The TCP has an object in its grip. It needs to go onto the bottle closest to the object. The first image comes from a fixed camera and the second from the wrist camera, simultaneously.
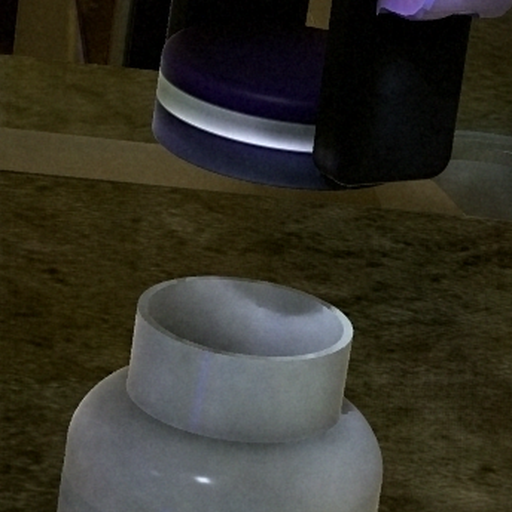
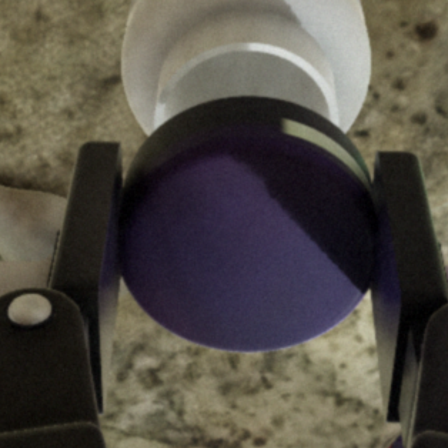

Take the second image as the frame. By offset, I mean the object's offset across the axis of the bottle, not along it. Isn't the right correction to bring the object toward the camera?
No
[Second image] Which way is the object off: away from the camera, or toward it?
toward
